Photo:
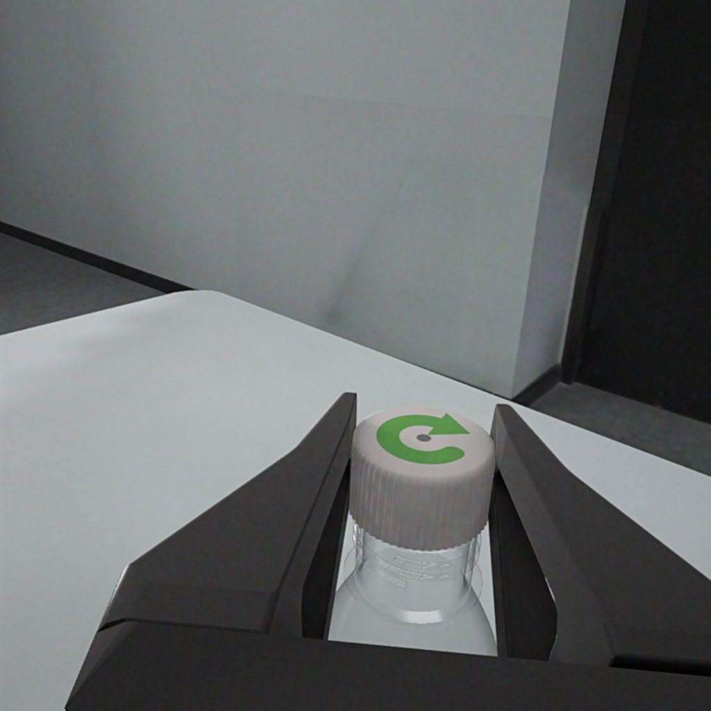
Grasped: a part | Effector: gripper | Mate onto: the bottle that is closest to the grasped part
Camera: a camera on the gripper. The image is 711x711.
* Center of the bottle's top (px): (418, 514)
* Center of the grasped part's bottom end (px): (417, 503)
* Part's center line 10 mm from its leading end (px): (421, 465)
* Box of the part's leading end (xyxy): [346, 464, 488, 550]
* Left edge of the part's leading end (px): (347, 495)
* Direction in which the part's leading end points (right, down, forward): [-0.05, 0.91, 0.41]
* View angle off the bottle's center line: 54°

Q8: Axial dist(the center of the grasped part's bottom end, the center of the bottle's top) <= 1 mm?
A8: No
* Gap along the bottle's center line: 3.8 mm
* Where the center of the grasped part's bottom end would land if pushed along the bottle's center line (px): (415, 517)
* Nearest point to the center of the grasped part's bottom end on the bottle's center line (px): (419, 500)

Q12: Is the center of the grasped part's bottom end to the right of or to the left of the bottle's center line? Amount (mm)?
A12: 0.5 mm left

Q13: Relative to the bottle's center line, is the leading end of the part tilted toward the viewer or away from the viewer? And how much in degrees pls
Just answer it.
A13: 0°

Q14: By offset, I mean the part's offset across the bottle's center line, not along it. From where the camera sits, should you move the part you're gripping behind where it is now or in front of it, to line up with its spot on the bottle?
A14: Behind

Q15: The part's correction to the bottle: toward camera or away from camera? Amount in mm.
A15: Away from camera, 1.5 mm.
